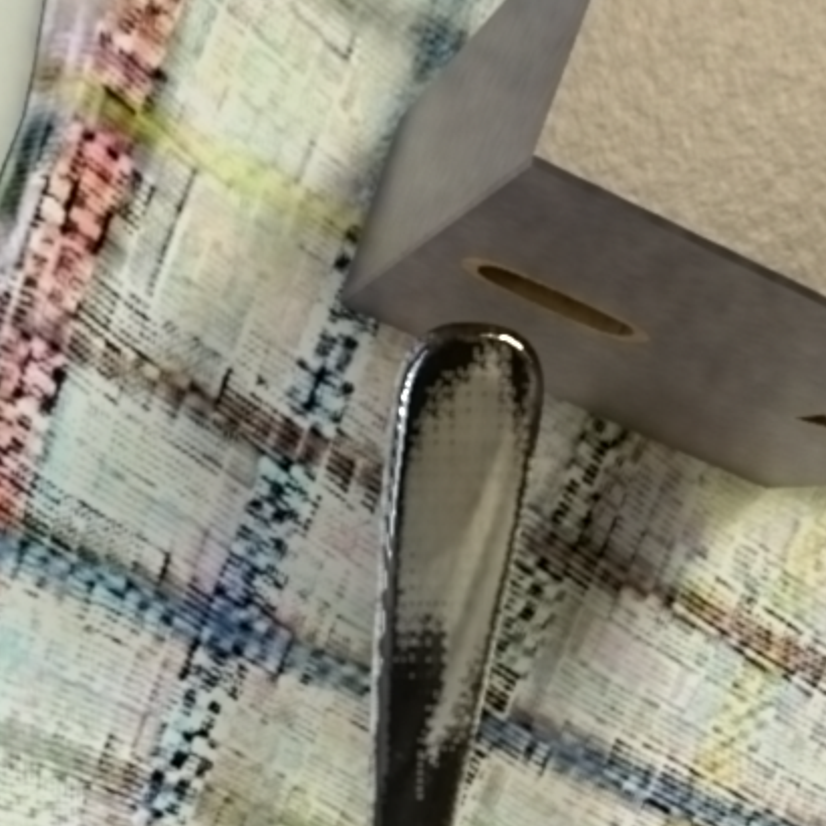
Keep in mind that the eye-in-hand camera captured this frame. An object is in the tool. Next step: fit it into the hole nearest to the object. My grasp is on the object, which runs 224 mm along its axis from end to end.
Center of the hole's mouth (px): [555, 301]
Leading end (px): [478, 322]
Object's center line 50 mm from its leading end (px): [424, 726]
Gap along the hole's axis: 4.0 mm
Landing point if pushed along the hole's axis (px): [491, 287]

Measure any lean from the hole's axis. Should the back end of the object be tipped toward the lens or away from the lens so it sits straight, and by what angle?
Toward the lens, 10°

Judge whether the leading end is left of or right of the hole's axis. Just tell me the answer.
Left

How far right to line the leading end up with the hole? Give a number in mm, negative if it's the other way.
7.6

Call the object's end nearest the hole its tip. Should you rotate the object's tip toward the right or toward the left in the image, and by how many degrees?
Toward the right, 14°

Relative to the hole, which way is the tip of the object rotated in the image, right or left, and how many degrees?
Left, 14 degrees

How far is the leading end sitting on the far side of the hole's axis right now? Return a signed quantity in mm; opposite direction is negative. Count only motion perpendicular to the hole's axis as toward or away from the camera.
2.2
